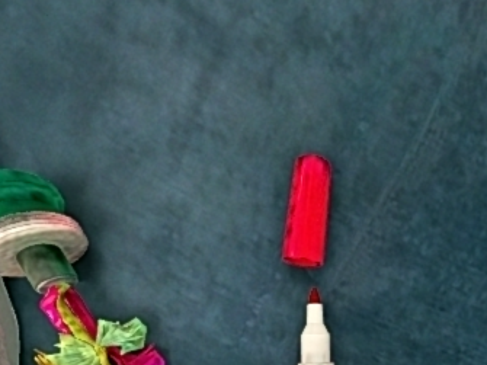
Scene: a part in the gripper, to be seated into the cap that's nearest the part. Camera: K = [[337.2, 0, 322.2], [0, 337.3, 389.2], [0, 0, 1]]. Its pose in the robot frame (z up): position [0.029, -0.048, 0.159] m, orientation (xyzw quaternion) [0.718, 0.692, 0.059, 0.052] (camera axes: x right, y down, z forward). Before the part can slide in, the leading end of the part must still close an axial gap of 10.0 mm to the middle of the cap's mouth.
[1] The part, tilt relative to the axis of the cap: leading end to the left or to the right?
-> left

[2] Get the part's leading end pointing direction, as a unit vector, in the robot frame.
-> [-1.00, 0.02, -0.06]

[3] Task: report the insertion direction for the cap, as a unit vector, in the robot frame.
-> [-0.99, 0.16, 0.00]

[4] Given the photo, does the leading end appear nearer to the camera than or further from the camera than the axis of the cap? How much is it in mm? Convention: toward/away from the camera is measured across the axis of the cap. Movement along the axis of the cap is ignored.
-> Unclear from this view: somewhere between 4 mm nearer and 9 mm further. A closer look or another angle would help.

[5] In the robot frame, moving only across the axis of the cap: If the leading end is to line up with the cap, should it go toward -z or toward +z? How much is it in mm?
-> Hard to tell from this view: somewhere between 11 mm -z and 2 mm +z. I'd look again from closer, or from another side.

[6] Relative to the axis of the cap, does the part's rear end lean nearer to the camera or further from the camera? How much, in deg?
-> 4.1° nearer

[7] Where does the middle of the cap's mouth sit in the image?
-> (302, 262)

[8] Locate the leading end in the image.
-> (314, 288)

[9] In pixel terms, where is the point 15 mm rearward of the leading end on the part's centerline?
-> (315, 323)

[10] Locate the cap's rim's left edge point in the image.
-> (287, 260)

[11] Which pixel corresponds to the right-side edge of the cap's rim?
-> (317, 264)

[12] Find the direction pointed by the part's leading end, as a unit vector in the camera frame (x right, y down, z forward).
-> [-0.02, -1.00, -0.09]

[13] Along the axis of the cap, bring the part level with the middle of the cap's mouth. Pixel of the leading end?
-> (317, 263)
